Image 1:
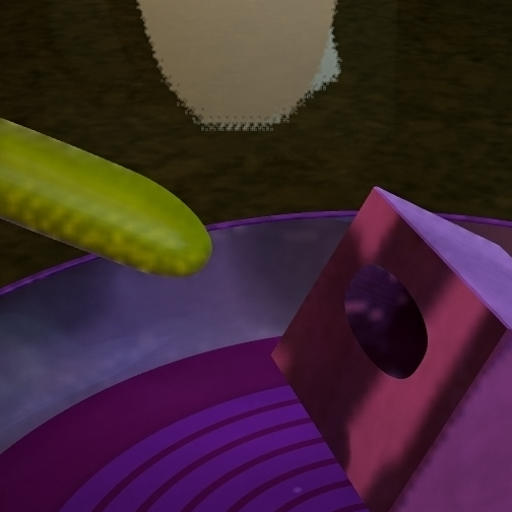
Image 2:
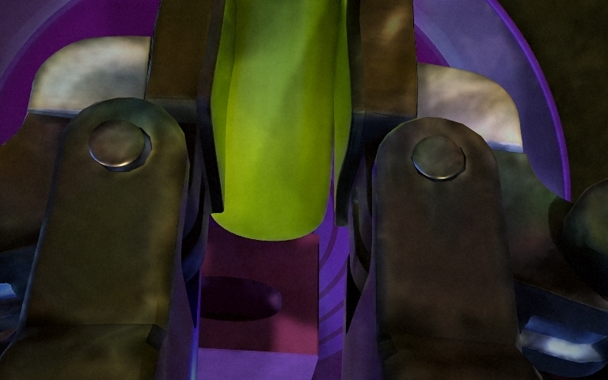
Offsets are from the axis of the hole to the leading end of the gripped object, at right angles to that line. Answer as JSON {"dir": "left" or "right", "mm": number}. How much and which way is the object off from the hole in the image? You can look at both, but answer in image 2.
{"dir": "right", "mm": 7.2}

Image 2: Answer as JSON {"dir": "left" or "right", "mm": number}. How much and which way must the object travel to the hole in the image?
{"dir": "left", "mm": 7.2}

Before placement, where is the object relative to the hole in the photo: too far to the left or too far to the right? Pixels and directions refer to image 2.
It's too far to the right.

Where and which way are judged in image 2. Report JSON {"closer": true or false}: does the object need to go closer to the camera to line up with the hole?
{"closer": true}

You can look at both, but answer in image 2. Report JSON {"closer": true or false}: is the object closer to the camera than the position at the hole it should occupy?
{"closer": false}

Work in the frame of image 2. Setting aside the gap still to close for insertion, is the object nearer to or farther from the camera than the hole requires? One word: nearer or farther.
farther
